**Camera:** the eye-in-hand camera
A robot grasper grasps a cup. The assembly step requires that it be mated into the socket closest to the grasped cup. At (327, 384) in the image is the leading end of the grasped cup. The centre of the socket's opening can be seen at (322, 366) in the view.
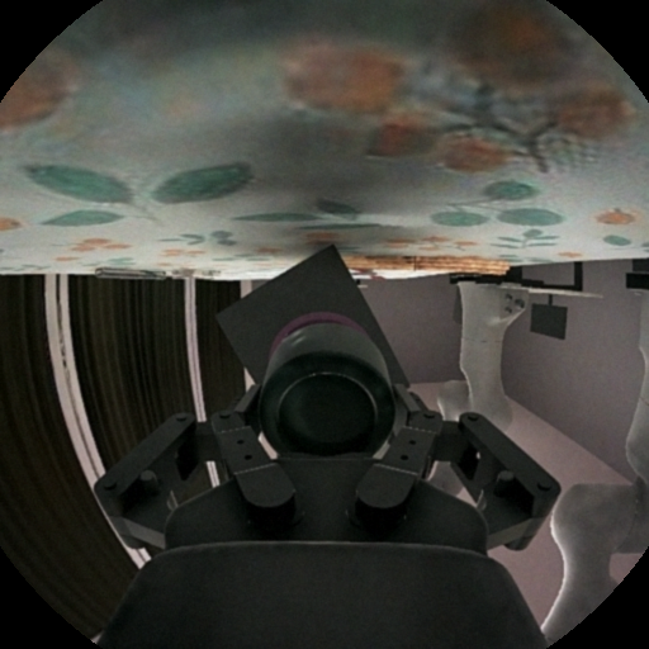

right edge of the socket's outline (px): (370, 369)
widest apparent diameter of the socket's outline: 95 px
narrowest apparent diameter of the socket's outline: 91 px
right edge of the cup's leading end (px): (387, 386)
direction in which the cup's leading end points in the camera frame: [0.01, -0.14, 0.99]
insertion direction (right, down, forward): [0.02, -0.13, 0.99]
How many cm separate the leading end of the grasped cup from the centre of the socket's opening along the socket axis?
Can't tell exactly from this far: about 3.50 to 5.80 cm. A closer look would help.
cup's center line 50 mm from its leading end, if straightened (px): (325, 421)
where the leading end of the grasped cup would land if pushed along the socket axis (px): (327, 361)
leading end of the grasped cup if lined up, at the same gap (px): (320, 390)
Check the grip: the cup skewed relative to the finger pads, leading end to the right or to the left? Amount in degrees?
0°
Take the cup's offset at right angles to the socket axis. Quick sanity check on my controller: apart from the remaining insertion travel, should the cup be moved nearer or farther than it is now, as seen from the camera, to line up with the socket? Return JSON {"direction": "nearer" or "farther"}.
{"direction": "farther"}
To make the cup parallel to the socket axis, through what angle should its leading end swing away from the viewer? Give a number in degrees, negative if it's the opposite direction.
0
